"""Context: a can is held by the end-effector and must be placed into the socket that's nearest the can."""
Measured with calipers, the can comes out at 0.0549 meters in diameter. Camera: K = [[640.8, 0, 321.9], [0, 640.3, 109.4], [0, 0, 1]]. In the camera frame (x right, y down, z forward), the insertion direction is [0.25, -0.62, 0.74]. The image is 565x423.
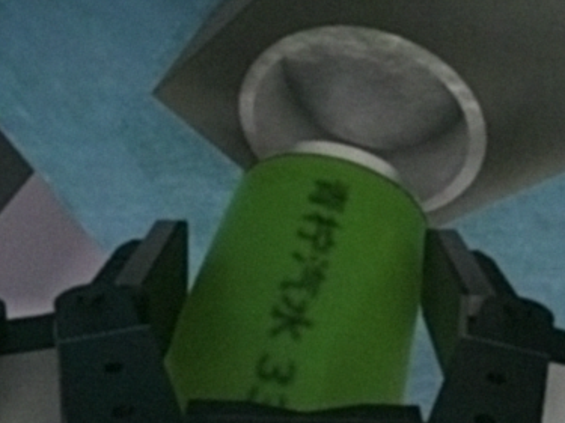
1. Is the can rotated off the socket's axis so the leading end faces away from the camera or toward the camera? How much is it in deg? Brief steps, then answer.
Leading end at (335, 199)
50 mm back along its center line: (285, 371)
If it were straight, that would be at (284, 361)
The difference has a component of 9.7 px away from the camera
At about 2.09 px/mm, that's 9.7 / 2.09 = 4.6 mm
Its tail end leans asin(4.6 / 50) = 5° that way, so its leading end points toward the camera
=> 5° toward
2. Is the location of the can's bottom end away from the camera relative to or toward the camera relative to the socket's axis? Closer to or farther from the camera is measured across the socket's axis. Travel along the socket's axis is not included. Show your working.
Leading end at (335, 199), socket at (357, 133)
Gap along the axis ≈ 6.5 mm
Pushed straight in, it lands at (340, 183)
Its miss has a component of 52.7 px away from the camera
Scale that way ≈ 2.51 px/mm
Offset = 52.7 / 2.51 = 21.0 mm
=> away
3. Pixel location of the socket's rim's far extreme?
(335, 201)
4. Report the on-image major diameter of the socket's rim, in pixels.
221
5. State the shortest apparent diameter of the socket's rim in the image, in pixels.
162
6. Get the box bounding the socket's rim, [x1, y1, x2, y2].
[253, 40, 469, 209]
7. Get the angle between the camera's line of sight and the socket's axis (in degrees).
43
